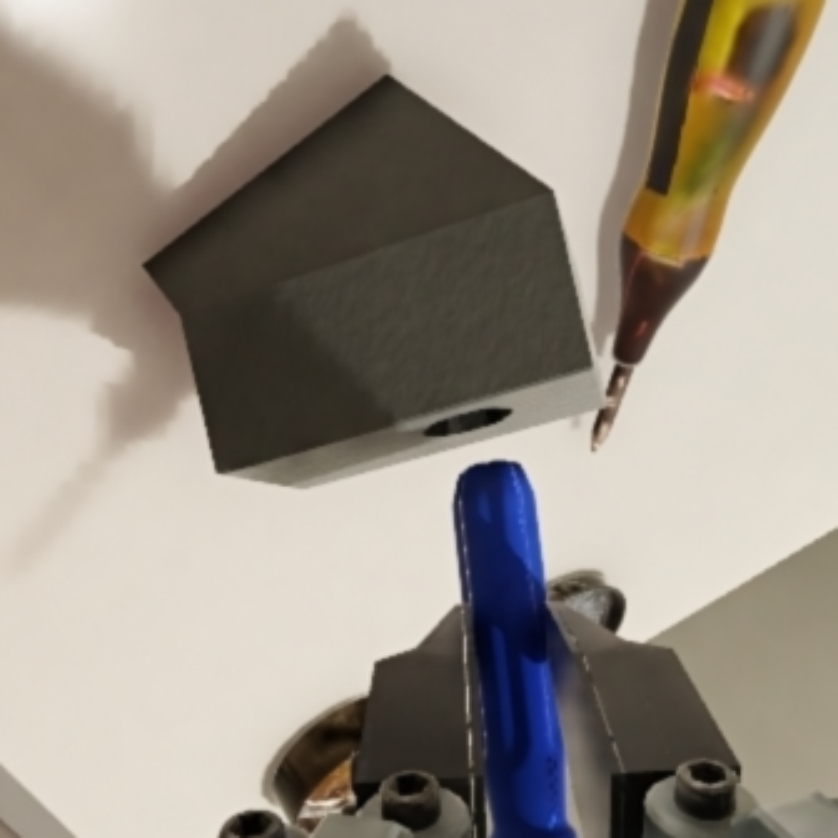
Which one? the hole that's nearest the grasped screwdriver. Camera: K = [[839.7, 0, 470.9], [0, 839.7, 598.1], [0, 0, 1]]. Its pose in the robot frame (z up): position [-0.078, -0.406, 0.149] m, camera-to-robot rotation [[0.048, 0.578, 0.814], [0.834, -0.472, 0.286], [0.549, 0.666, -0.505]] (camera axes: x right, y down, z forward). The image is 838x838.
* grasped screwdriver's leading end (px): (489, 465)
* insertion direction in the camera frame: [-0.22, -0.98, 0.00]
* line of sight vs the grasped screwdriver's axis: 75°
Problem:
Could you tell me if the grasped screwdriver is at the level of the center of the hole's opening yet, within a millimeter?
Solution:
no
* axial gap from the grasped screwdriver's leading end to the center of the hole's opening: 8 mm
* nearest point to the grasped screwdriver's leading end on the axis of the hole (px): (478, 470)
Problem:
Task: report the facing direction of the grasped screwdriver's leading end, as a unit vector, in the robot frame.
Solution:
[-0.49, 0.41, -0.77]
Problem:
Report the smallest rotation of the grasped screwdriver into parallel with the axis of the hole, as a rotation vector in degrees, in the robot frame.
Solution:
[-6, 4, 6]
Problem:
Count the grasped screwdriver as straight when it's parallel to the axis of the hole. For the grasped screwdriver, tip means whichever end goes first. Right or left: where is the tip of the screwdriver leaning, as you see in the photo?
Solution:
right
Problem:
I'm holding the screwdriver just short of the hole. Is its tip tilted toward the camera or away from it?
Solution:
Away from the camera.
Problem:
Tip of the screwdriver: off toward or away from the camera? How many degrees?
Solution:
Away, 6°
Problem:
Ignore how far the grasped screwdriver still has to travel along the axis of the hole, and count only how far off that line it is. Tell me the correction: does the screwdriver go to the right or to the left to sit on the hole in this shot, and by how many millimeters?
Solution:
To the left, 2 millimeters
